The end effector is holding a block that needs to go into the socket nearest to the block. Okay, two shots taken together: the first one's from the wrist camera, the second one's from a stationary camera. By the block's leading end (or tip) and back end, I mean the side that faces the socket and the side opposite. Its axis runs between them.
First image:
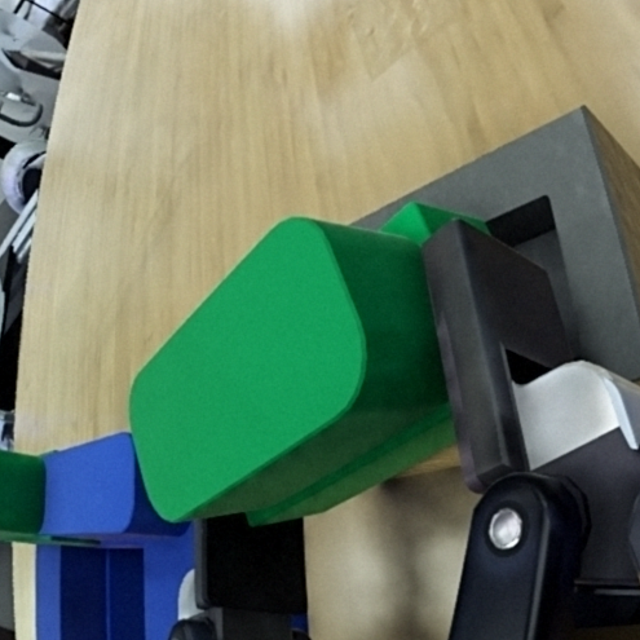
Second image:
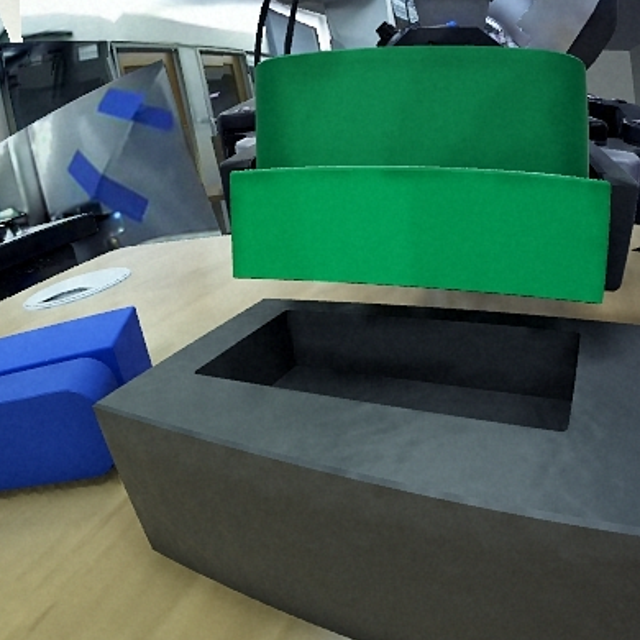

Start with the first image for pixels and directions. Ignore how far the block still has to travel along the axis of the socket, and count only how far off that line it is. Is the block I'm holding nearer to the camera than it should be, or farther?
It's nearer than it should be.
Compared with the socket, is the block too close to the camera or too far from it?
Too close
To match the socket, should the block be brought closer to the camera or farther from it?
Farther
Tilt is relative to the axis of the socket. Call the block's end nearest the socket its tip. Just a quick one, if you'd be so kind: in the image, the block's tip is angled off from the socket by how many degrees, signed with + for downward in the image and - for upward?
-11°
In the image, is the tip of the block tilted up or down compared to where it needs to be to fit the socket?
up
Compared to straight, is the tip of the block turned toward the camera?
No
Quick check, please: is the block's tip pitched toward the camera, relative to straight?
No
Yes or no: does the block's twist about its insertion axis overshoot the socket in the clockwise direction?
No
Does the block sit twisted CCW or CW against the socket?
It sits twisted 13° CCW.
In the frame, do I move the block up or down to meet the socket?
up
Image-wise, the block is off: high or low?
Low
